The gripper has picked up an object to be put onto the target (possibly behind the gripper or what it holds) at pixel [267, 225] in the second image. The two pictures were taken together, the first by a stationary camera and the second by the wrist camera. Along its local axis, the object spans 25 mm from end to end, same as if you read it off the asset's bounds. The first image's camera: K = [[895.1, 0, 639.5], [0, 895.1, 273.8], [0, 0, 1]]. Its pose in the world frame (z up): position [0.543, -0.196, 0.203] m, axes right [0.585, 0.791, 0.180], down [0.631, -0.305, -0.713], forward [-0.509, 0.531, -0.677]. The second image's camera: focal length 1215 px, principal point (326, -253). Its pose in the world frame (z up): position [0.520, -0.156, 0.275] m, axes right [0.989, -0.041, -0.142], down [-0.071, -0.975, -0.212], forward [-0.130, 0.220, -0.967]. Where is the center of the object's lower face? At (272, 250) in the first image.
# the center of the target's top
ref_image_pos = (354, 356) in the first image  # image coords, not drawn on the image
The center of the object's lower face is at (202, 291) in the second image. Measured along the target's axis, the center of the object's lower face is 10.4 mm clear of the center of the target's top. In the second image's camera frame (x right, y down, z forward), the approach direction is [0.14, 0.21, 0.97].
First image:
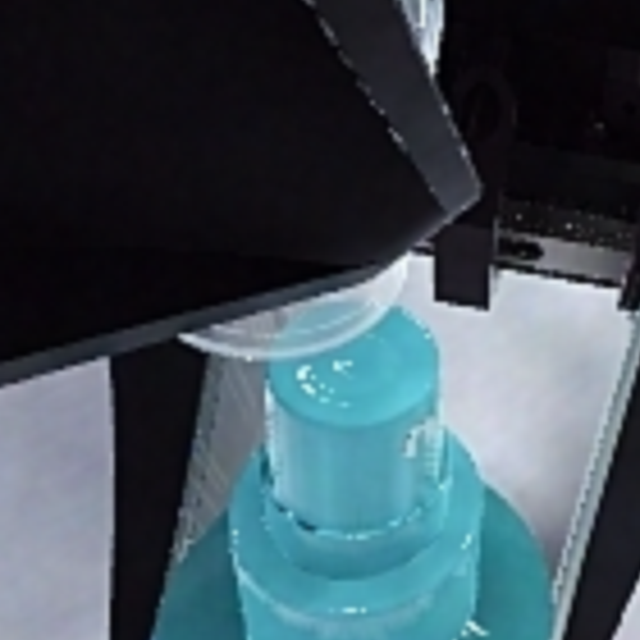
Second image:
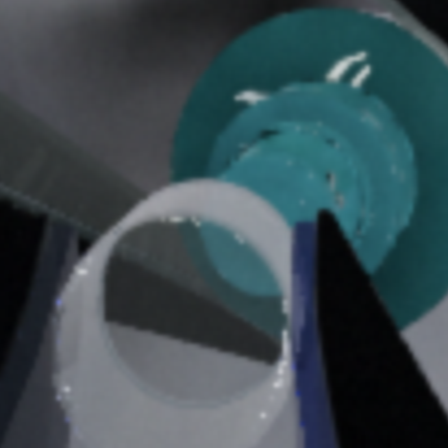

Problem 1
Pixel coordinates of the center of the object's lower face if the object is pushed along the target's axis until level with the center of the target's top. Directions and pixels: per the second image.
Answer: (225, 269)
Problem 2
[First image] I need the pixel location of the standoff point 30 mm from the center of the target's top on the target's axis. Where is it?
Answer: (337, 49)
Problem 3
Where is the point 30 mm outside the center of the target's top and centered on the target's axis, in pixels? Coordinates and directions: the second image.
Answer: (197, 286)
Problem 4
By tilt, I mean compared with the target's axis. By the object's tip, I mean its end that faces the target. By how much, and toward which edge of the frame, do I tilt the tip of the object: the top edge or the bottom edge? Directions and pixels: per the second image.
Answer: 3° toward the top edge
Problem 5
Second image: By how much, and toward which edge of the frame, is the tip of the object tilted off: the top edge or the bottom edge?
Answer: 3° toward the bottom edge
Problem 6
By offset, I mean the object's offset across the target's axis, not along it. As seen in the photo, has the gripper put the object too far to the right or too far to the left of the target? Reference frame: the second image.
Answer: It has put it too far to the left.
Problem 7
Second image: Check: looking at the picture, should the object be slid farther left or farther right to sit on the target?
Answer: Farther right
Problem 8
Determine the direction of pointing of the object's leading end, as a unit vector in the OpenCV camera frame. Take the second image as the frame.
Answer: [-0.01, 0.27, 0.96]
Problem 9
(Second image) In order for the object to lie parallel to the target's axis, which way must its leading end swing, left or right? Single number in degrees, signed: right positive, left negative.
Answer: 9
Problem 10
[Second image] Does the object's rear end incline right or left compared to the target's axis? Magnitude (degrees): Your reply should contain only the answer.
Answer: Right, 9°
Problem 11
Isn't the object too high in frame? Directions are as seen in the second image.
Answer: No
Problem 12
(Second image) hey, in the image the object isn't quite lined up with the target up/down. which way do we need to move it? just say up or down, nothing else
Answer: up
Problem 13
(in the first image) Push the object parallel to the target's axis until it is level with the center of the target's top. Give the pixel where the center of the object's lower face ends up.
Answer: (284, 339)
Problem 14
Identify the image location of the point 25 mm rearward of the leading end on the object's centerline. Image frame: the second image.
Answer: (172, 343)
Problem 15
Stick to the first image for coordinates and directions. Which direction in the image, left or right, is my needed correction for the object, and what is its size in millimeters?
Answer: Right, 5.5 mm
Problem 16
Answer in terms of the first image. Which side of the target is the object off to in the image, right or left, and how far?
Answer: Left, 5.5 mm
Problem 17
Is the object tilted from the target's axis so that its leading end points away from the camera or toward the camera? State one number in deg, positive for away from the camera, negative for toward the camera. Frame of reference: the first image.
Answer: 7
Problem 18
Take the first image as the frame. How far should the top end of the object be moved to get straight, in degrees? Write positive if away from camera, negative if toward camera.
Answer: +7°
